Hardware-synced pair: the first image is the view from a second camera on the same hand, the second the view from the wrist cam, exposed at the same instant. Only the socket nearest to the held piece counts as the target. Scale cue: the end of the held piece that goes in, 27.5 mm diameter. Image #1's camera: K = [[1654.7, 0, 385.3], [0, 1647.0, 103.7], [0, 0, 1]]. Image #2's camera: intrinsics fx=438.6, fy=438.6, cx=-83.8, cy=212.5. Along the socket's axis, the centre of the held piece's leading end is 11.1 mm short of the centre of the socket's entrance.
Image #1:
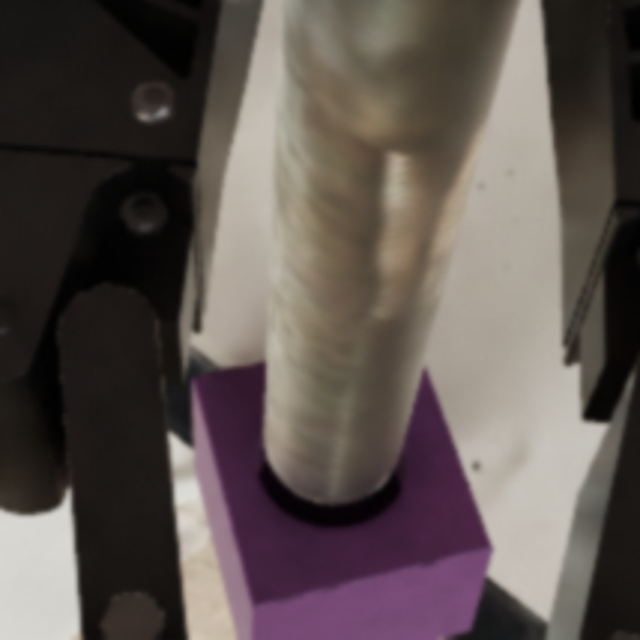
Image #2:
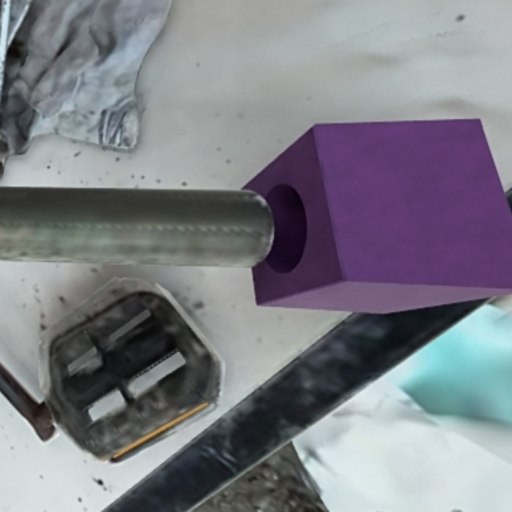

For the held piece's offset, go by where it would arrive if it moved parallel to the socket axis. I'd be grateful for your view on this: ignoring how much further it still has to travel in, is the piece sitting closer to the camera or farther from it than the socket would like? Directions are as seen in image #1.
closer
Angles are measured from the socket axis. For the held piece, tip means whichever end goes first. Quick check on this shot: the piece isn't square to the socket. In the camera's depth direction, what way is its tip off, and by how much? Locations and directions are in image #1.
Away from the camera, 11°
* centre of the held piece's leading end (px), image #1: (333, 437)
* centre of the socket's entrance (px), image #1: (332, 457)
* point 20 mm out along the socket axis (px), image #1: (337, 407)
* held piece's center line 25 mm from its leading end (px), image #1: (339, 395)
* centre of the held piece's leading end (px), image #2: (246, 228)
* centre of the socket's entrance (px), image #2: (280, 228)
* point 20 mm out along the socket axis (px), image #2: (215, 227)
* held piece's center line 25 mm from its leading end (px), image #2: (173, 227)
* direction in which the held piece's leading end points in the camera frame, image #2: [1.00, 0.02, -0.07]
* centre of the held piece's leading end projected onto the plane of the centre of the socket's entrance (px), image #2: (283, 229)
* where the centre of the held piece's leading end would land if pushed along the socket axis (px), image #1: (330, 464)
